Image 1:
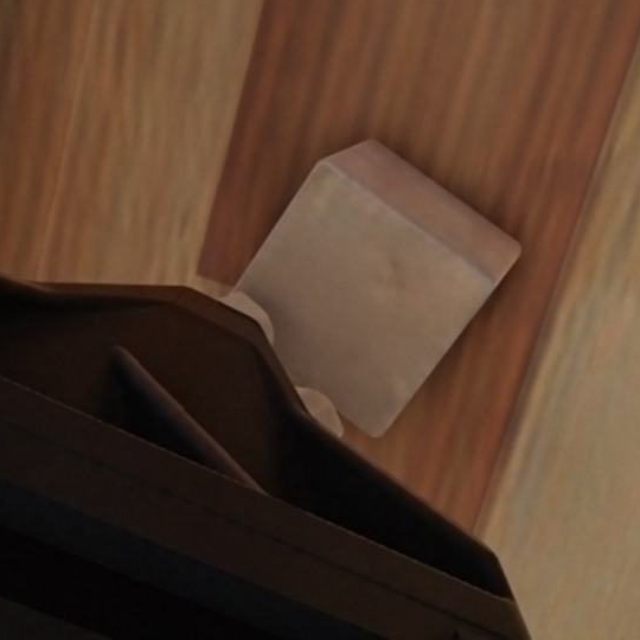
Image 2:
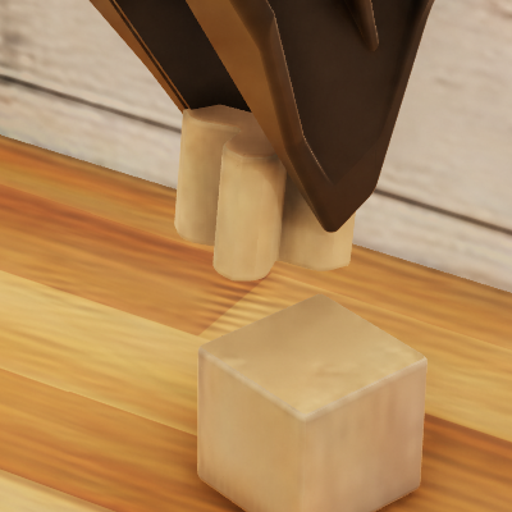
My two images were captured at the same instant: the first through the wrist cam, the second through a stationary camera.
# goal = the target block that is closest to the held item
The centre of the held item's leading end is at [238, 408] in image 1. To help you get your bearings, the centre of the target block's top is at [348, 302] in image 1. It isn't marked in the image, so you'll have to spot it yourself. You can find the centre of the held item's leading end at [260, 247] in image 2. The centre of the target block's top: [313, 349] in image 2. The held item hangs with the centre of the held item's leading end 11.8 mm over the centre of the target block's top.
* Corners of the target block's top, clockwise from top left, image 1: [319, 155], [497, 284], [375, 444], [211, 318]
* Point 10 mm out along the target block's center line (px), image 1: [329, 318]
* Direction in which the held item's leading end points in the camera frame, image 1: [0.45, -0.16, 0.88]
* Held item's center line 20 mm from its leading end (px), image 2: [269, 147]
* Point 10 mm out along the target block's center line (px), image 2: [314, 302]
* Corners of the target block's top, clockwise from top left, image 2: [194, 343], [320, 288], [431, 355], [304, 416]
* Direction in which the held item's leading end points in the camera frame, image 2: [-0.13, 0.88, 0.46]
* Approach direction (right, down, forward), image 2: [-0.07, 0.84, 0.54]
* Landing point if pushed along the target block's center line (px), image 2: [259, 302]
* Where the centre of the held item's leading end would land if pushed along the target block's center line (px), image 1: [264, 385]

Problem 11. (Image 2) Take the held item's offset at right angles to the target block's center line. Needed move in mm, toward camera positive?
15.7 mm

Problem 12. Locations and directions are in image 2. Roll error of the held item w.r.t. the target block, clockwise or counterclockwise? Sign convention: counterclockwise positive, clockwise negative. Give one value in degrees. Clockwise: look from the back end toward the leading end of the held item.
-13.9

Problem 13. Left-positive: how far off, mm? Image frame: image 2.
10.0 mm

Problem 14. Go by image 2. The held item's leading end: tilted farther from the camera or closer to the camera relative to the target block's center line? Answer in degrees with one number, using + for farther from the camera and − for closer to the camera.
-5.1

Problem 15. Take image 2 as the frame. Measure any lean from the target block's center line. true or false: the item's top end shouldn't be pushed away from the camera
true

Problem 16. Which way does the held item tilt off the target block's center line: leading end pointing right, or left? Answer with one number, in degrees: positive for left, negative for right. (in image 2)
3.9

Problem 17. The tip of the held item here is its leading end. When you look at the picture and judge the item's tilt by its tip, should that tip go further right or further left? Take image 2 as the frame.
The tip should go further right.
